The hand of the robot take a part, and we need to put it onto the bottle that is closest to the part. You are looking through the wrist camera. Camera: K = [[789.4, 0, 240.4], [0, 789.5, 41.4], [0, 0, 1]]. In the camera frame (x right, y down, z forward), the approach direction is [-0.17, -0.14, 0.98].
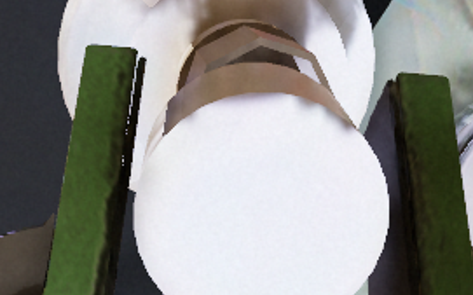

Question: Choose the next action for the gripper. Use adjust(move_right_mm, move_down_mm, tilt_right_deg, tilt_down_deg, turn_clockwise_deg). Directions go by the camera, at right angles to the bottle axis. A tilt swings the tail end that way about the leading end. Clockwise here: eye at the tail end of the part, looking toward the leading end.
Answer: adjust(6.2, -3.1, 7, -2, 0)
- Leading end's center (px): [252, 168]
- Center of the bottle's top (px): [264, 113]
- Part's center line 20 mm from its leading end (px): [263, 221]
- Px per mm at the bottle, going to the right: 5.5
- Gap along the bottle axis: 22.1 mm
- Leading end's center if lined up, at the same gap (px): [292, 146]
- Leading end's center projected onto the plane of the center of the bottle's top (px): [229, 131]
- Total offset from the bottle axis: 6.9 mm
